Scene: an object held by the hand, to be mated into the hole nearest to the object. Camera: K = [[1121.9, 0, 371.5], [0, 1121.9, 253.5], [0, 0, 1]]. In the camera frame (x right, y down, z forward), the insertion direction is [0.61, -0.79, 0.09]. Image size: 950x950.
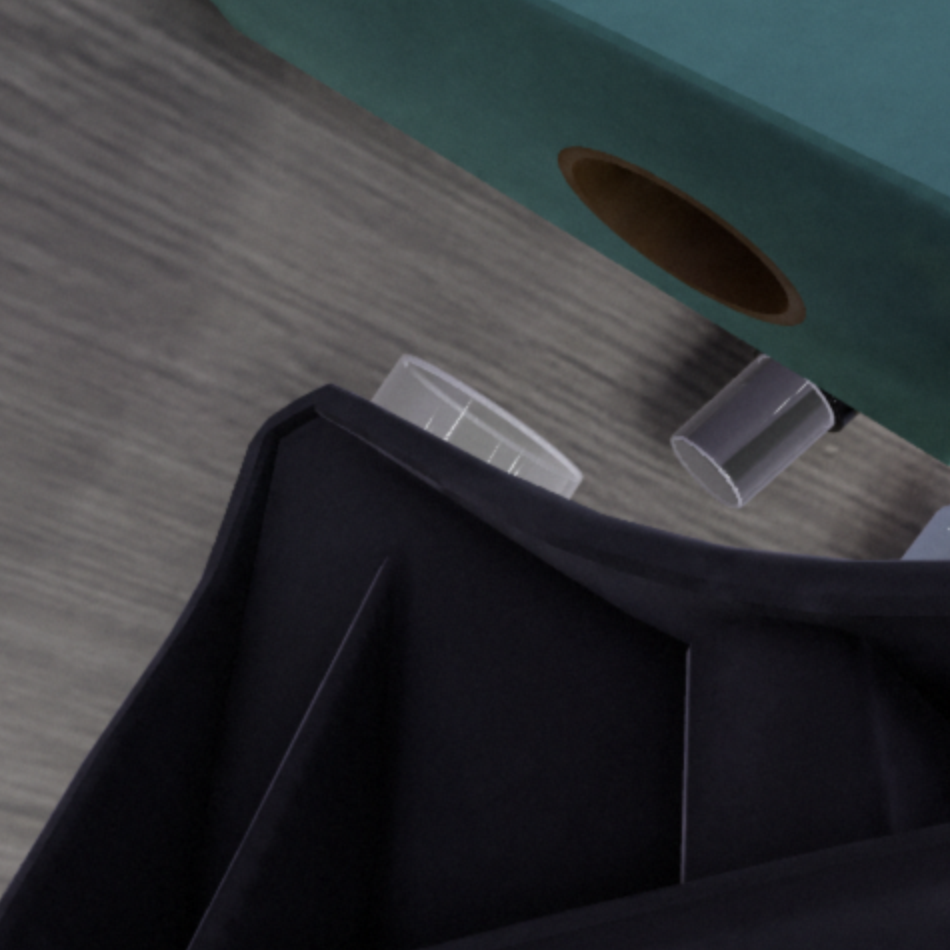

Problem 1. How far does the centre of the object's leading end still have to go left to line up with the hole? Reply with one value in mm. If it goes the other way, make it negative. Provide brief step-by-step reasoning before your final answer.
Leading end at (491, 415), hole at (675, 237)
Gap along the axis ≈ 28.4 mm
Pushed straight in, it lands at (630, 229)
Its miss has a component of 41.1 px left
Scale that way ≈ 8.61 px/mm
Offset = 41.1 / 8.61 = 4.8 mm
Final answer: -4.8
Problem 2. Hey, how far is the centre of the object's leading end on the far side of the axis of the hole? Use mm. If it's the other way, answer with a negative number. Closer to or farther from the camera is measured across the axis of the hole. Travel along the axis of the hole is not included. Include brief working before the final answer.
Leading end at (491, 415), hole at (675, 237)
Gap along the axis ≈ 28.4 mm
Pushed straight in, it lands at (630, 229)
Its miss has a component of 19.2 px to the far side
Scale that way ≈ 2.13 px/mm
Offset = 19.2 / 2.13 = 9.0 mm
Final answer: 9.0
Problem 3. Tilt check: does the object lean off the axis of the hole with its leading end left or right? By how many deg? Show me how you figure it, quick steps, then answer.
Leading end at (491, 415)
10 mm back along its center line: (445, 484)
If it were straight, that would be at (441, 482)
The difference has a component of 4.5 px right
At about 8.52 px/mm, that's 4.5 / 8.52 = 0.5 mm
Its back end leans asin(0.5 / 10) = 3° that way, so its leading end points left
Final answer: left, 3°
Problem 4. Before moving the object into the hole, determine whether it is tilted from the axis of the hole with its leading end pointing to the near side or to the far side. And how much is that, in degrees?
far side, 4°
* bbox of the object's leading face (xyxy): [403, 352, 583, 477]
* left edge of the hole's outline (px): (572, 165)
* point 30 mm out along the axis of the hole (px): (518, 449)
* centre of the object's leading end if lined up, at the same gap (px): (527, 437)
